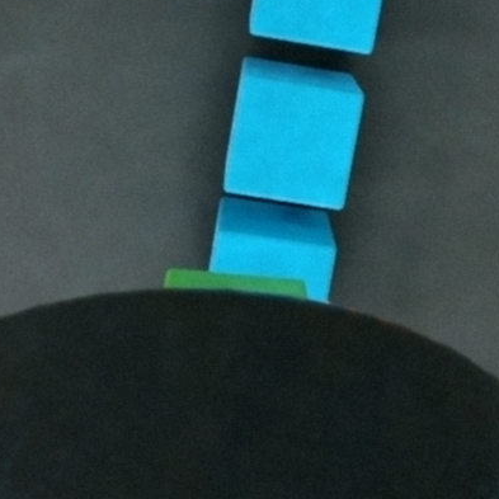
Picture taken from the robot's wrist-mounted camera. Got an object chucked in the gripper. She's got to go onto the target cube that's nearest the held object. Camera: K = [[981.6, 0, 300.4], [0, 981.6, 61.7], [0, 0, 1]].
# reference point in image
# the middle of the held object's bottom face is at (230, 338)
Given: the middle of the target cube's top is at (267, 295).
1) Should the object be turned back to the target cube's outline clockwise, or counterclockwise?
clockwise

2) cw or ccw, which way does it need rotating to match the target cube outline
cw

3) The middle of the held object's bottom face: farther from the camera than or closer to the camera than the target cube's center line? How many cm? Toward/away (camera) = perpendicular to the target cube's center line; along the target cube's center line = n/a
0.26 cm closer

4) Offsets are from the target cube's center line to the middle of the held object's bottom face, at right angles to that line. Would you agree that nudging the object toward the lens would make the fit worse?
Yes

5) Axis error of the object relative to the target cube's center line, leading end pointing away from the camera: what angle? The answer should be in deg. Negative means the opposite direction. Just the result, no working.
1.0
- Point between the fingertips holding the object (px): (229, 333)
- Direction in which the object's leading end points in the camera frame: [-0.05, -0.13, 0.99]
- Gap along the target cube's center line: 3.05 cm
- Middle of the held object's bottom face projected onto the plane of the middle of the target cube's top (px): (233, 285)
